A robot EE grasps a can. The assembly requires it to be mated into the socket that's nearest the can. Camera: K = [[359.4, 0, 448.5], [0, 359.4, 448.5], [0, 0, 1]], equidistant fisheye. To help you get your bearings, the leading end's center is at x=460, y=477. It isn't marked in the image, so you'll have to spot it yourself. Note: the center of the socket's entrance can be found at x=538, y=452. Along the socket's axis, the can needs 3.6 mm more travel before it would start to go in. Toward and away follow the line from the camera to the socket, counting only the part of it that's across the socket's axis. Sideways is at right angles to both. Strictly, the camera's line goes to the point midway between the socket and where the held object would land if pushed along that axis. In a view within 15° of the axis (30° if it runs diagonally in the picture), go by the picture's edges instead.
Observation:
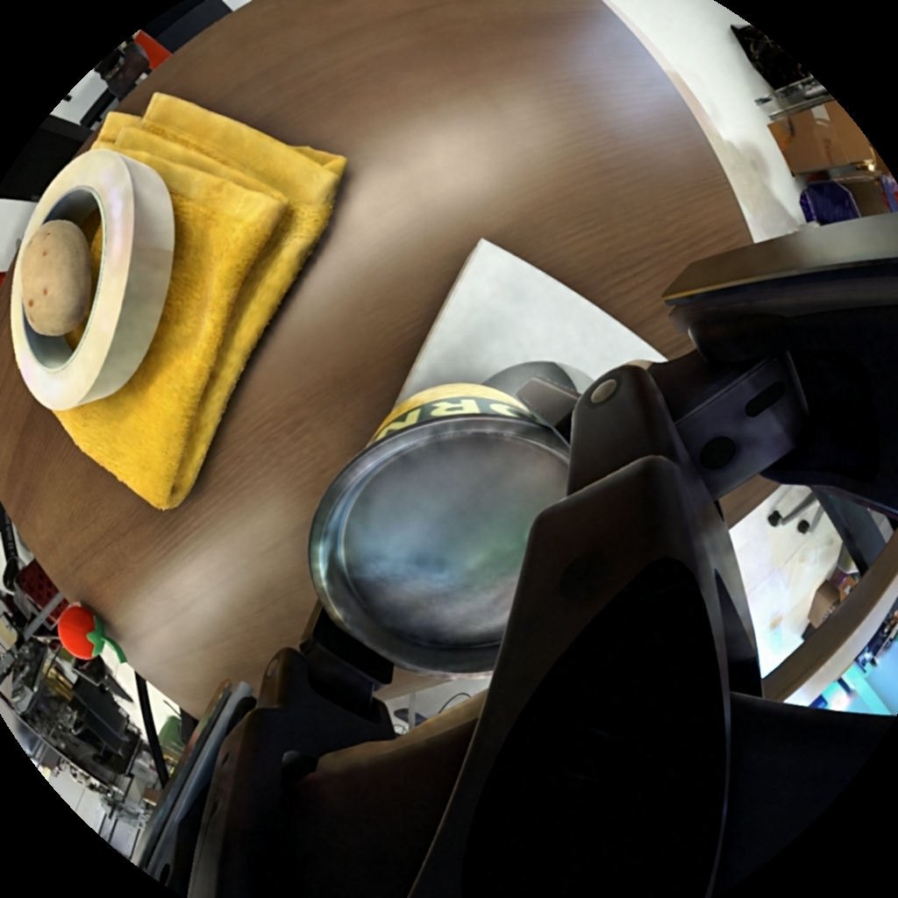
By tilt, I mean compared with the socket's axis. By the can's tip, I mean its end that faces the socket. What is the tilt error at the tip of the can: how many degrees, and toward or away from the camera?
4° away from the camera
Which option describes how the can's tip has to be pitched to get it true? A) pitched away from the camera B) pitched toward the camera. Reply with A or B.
B
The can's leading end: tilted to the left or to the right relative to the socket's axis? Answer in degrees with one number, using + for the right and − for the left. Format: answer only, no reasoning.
1
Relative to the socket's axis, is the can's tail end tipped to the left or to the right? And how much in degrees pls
Left, 1 degree
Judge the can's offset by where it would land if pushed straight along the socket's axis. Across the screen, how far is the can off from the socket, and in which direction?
28 mm to the left
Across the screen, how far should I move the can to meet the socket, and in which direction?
28 mm to the right
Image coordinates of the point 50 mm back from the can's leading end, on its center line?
x=471, y=565
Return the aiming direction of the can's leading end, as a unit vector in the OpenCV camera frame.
[-0.02, -0.30, 0.96]
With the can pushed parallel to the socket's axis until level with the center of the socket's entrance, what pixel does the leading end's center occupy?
x=459, y=473
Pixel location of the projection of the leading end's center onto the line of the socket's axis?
x=541, y=456
